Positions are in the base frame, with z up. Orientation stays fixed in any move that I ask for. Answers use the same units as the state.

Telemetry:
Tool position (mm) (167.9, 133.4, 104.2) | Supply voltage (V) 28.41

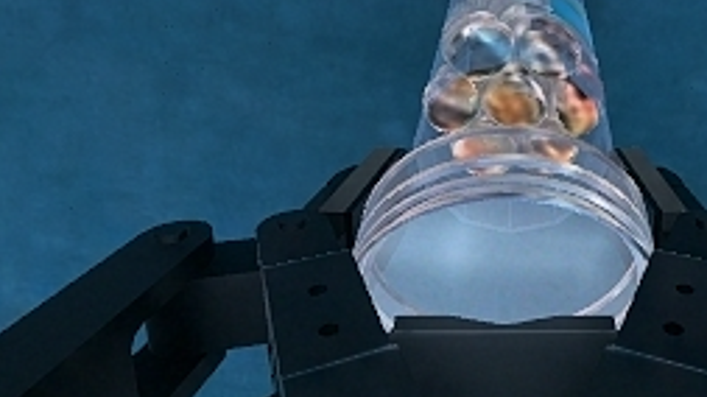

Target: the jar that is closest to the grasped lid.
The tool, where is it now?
(167.9, 133.4, 104.2)

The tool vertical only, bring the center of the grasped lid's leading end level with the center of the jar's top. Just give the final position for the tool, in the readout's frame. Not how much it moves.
(167.9, 133.4, 70.0)
